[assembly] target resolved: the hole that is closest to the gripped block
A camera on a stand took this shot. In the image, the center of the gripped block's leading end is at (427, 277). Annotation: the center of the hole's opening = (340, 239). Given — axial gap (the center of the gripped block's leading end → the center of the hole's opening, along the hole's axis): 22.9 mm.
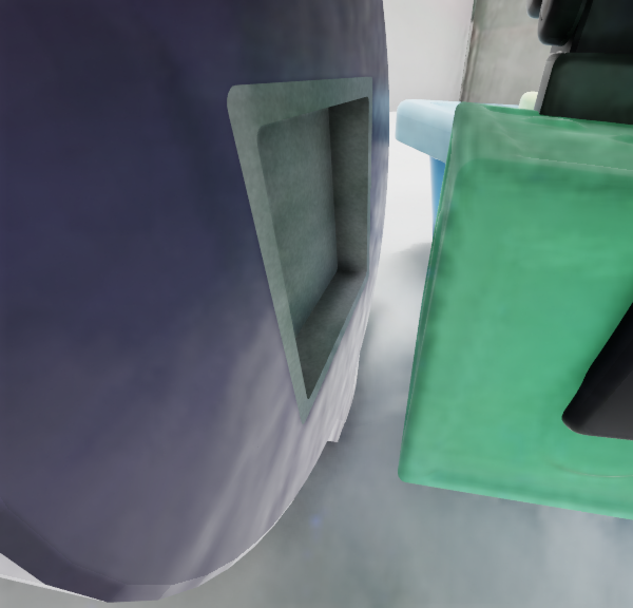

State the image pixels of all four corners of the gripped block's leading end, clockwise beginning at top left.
(455, 100), (457, 159), (394, 483), (421, 301)

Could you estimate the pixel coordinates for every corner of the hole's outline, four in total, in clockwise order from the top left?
(253, 127), (369, 96), (366, 274), (307, 402)

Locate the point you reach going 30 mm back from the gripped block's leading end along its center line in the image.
(582, 301)

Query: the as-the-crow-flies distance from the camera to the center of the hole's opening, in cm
7.8 cm

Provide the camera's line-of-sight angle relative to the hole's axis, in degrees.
73 degrees

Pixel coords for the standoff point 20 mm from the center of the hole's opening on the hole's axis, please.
(419, 251)

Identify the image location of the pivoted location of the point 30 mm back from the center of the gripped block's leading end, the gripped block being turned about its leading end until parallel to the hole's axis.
(584, 301)

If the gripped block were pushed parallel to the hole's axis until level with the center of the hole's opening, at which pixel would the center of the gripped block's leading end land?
(313, 259)

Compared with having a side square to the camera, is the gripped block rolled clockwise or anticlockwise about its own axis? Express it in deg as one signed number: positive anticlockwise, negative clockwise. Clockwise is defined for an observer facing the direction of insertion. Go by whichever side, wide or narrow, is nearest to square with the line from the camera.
33

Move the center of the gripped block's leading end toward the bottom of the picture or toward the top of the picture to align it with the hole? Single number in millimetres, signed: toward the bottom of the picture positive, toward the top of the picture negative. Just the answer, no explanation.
-5.1

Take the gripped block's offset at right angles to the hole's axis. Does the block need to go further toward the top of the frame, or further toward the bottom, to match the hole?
Further toward the top

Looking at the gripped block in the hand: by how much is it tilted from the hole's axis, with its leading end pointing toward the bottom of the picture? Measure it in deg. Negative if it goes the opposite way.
0

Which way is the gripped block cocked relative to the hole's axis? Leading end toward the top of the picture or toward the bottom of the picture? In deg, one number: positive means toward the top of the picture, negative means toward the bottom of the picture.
0

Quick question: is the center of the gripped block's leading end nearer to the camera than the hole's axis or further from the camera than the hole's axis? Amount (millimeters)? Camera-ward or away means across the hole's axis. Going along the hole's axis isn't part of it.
nearer, 15.9 mm

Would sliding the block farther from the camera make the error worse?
No

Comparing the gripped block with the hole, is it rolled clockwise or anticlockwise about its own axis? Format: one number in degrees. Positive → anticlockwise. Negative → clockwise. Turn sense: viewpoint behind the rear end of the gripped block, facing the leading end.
0
